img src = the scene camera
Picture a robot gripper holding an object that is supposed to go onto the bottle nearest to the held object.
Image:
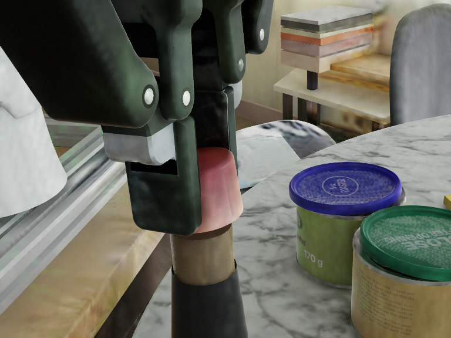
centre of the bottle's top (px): (200, 223)
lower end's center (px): (206, 215)

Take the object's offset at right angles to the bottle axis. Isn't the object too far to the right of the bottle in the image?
Yes

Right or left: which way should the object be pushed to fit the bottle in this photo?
It should be pushed to the left.
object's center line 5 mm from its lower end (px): (203, 201)
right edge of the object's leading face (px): (243, 207)
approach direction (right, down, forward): [0.05, 0.91, 0.41]
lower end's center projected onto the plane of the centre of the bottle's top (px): (207, 226)

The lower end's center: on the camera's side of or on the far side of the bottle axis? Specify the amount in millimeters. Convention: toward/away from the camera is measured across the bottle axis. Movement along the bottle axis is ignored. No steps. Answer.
2.3 mm to the camera's side

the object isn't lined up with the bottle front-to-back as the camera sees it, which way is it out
forward, toward the camera
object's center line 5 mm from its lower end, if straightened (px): (205, 201)
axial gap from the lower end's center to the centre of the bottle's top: 4.3 mm

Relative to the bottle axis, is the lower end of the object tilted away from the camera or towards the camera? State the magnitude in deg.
4° towards

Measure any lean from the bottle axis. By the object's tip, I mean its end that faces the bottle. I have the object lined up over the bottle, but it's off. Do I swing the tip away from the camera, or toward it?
Away from the camera.
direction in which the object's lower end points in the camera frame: [0.20, 0.92, 0.35]
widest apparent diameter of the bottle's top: 63 px
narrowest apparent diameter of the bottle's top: 31 px
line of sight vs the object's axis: 66°

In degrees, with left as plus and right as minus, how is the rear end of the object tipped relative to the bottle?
+8°

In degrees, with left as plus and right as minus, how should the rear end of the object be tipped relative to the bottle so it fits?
-8°
